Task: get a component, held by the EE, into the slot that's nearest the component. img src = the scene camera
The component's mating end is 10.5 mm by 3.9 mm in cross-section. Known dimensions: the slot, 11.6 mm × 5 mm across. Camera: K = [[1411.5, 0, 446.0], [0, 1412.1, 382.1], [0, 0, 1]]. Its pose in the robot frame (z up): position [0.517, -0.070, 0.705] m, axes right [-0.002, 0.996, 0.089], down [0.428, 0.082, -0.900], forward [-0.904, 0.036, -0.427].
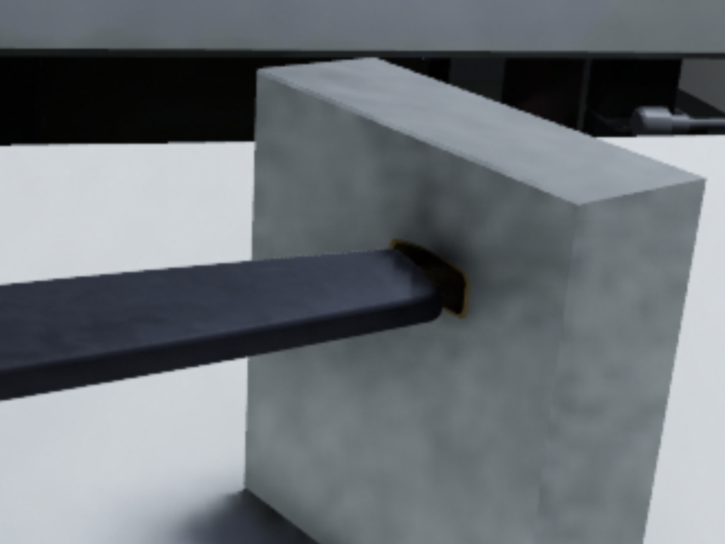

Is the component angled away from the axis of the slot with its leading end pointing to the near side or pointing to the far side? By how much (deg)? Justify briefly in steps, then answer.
If it were straight, the component would be seen about 52° from end-on
It's seen about 54° from end-on
Its back end leans 54 - 52 = 2° to the far side, so its leading end points to the near side
Answer: near side, 2°
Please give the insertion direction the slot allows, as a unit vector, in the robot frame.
[-0.66, 0.75, 0.00]
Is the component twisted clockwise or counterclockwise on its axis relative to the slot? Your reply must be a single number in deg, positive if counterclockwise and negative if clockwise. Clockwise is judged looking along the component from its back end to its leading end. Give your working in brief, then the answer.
Across its leading end, its midline runs from (419, 296) to (428, 266)
Matched to the slot, that would run from (421, 298) to (425, 264)
So it's rolled about 14° clockwise
Answer: -14
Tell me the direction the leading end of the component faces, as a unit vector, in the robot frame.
[-0.60, 0.80, -0.05]
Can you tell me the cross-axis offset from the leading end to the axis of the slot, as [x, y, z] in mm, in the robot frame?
[-0.3, -0.3, 0.4]
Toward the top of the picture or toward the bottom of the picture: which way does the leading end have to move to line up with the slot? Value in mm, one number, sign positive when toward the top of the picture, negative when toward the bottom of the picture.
0.5
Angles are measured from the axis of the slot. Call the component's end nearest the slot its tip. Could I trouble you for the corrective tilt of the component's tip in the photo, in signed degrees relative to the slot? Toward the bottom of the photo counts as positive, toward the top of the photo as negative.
-5°
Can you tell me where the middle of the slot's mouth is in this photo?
(427, 275)
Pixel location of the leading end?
(423, 281)
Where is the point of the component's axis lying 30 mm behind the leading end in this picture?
(158, 316)
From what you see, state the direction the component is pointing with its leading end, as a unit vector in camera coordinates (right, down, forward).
[0.79, -0.15, 0.59]
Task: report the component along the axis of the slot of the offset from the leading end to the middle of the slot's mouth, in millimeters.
0.9 mm
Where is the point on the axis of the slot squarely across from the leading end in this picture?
(421, 276)
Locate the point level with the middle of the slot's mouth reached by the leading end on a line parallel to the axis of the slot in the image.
(429, 280)
